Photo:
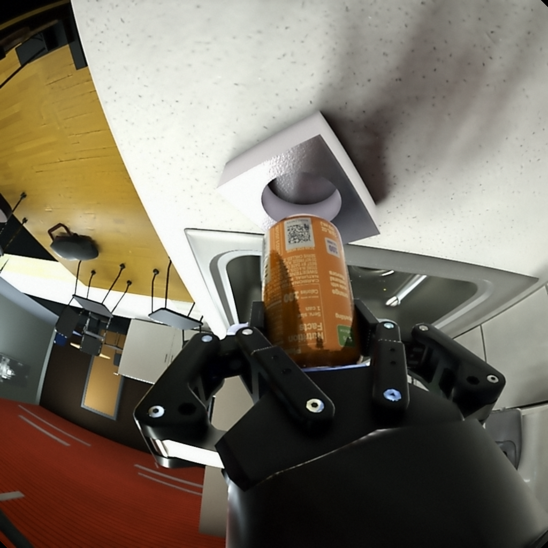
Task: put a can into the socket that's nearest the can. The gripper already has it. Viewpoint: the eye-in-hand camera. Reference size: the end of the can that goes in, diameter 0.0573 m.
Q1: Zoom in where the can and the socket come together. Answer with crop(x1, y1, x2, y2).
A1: crop(120, 110, 430, 420)
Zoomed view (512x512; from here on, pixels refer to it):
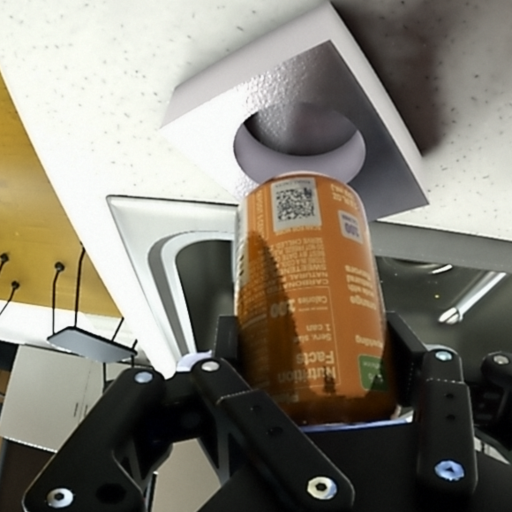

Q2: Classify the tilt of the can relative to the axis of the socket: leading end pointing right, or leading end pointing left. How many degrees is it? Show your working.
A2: Leading end at (298, 206)
50 mm back along its center line: (308, 305)
If it were straight, that would be at (291, 308)
The difference has a component of 17.3 px right
At about 2.57 px/mm, that's 17.3 / 2.57 = 6.7 mm
Its tail end leans asin(6.7 / 50) = 8° that way, so its leading end points left
Answer: Left, 8 deg

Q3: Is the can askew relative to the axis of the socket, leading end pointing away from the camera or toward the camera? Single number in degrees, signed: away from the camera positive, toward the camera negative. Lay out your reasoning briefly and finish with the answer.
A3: If it were straight, the can would be seen about 52° from end-on
It's seen about 50° from end-on
Its tail end leans 52 - 50 = 2° toward the camera, so its leading end points away from the camera
Answer: 2

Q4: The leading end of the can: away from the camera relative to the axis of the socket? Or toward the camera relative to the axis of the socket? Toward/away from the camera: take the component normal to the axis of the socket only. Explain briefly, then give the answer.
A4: Leading end at (298, 206), socket at (298, 153)
Gap along the axis ≈ 21.5 mm
Pushed straight in, it lands at (300, 171)
Its miss has a component of 17.3 px away from the camera
Scale that way ≈ 1.46 px/mm
Offset = 17.3 / 1.46 = 11.8 mm
Answer: Away
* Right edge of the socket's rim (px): (364, 158)
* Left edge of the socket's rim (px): (232, 150)
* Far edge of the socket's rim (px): (296, 195)
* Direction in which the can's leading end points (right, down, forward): [-0.03, -0.85, 0.53]
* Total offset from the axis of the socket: 11.9 mm
